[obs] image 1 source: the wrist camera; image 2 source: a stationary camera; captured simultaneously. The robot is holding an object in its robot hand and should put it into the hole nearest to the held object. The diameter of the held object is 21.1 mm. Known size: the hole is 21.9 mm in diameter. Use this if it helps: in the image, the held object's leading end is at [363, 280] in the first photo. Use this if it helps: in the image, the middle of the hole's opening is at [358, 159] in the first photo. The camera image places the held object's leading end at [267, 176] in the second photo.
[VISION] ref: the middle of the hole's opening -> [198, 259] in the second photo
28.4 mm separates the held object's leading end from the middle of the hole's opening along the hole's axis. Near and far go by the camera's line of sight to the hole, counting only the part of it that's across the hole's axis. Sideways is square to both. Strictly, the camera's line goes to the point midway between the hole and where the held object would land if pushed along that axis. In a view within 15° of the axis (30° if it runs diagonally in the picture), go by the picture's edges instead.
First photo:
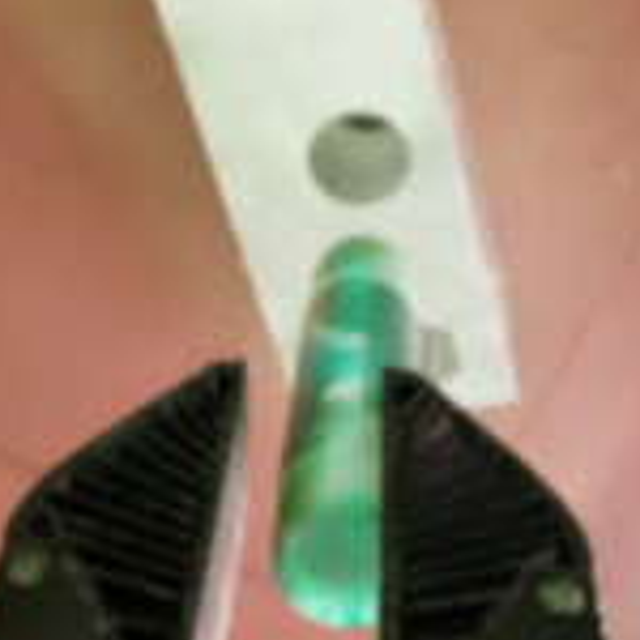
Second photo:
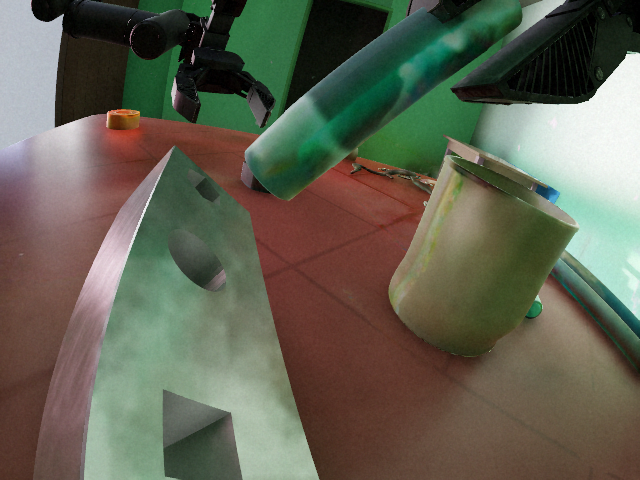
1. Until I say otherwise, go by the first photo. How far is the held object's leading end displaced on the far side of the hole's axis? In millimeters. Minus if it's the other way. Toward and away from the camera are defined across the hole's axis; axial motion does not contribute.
13
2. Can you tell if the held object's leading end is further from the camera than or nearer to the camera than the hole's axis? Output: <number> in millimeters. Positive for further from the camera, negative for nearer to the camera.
13
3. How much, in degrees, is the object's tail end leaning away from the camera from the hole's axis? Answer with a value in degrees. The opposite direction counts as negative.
-8
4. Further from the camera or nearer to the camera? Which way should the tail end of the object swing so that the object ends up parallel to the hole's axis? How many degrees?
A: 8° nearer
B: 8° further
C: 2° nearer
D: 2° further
B
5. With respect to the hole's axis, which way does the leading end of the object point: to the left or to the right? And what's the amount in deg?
left, 1°
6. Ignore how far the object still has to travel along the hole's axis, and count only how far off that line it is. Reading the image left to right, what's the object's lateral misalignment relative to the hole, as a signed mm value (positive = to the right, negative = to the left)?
+4 mm
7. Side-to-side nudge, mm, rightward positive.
-4 mm
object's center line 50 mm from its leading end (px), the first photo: [356, 405]
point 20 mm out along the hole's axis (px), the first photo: [353, 202]
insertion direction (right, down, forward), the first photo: [0.08, -0.45, 0.89]
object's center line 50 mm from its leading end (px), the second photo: [400, 67]
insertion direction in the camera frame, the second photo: [-0.77, 0.62, 0.15]
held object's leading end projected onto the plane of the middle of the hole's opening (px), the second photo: [201, 236]
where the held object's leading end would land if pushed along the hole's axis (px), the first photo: [369, 213]
